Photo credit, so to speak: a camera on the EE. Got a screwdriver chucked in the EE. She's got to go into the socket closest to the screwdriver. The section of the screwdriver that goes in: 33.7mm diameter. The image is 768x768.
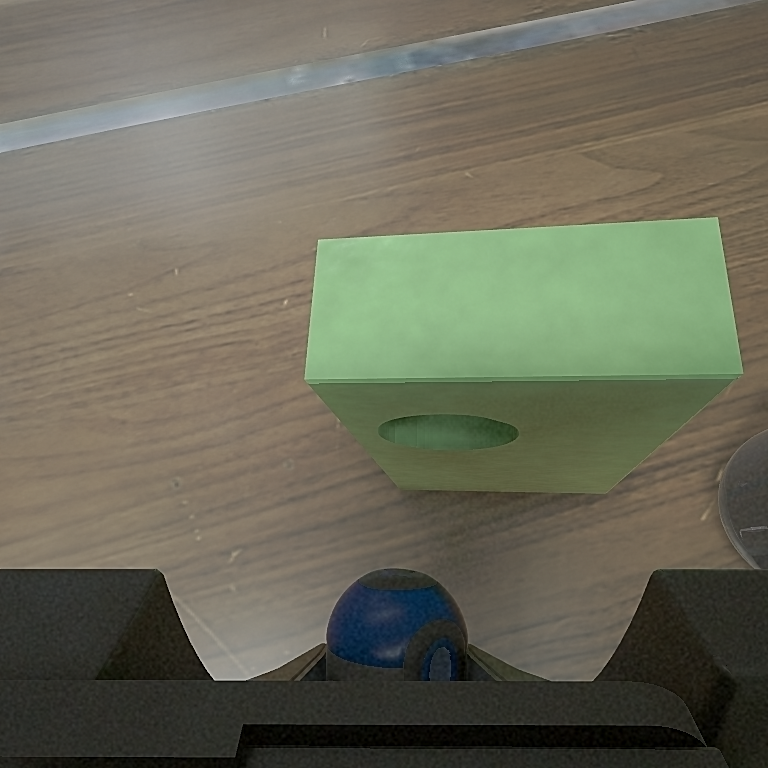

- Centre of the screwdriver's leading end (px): (398, 572)
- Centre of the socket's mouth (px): (447, 434)
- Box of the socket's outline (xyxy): [377, 414, 519, 450]
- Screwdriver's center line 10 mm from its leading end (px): (397, 614)
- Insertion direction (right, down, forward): [0.05, -0.94, 0.33]
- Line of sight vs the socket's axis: 75 deg
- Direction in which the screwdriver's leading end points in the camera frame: [0.03, -1.00, 0.09]
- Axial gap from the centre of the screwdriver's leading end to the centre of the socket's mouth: 34 mm
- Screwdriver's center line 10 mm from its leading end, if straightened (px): (396, 616)
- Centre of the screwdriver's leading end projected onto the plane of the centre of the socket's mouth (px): (403, 436)
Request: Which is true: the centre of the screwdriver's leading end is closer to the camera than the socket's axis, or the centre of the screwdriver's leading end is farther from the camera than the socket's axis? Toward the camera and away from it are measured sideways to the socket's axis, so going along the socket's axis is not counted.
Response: Farther
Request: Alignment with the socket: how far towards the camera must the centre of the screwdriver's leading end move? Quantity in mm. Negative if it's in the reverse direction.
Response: 4
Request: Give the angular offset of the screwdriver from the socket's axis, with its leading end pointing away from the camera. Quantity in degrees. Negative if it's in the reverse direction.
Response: -14
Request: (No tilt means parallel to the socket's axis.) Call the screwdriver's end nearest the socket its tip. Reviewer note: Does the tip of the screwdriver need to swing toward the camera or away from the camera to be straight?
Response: The tip needs to swing 14° away from the camera.
